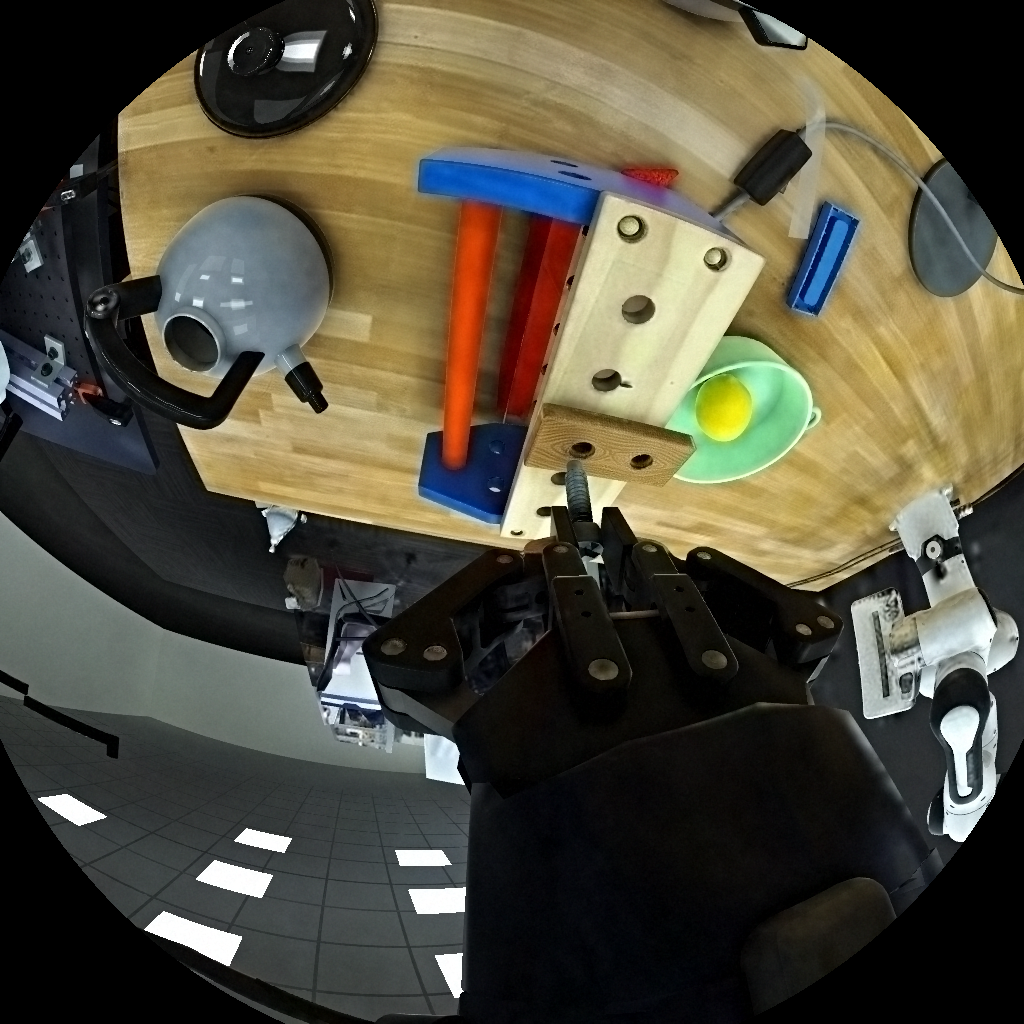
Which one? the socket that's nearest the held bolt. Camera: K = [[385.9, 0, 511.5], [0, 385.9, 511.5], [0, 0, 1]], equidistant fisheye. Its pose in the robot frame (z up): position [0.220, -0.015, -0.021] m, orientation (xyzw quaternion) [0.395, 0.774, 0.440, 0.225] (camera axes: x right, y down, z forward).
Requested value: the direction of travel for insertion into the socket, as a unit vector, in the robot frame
[0.00, 0.00, -1.00]
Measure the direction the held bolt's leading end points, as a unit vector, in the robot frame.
[0.08, 0.07, -0.99]
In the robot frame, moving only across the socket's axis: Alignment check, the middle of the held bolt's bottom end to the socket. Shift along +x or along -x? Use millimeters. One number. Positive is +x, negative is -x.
-5.1
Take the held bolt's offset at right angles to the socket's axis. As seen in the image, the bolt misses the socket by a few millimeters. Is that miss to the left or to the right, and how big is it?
To the left, 5.0 mm
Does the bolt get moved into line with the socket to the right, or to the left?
right
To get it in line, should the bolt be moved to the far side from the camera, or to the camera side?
To the camera side, 2.0 mm.
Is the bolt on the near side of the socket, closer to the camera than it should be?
No
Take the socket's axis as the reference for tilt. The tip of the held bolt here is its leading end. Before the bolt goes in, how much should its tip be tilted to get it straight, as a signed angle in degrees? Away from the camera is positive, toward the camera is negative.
-6°
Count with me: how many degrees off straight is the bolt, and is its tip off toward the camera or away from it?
6 degrees, away from the camera.
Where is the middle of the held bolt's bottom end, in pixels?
[574, 464]
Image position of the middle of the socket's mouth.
[582, 451]
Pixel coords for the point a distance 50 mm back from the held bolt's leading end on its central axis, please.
[583, 547]
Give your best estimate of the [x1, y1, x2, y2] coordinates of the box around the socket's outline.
[569, 442, 594, 459]
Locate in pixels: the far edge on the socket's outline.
[582, 458]
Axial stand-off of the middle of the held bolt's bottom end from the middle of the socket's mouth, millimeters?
6.9 mm
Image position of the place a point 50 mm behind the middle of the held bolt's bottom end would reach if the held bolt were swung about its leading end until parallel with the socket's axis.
[583, 553]
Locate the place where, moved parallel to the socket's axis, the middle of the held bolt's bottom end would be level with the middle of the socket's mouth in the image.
[573, 454]
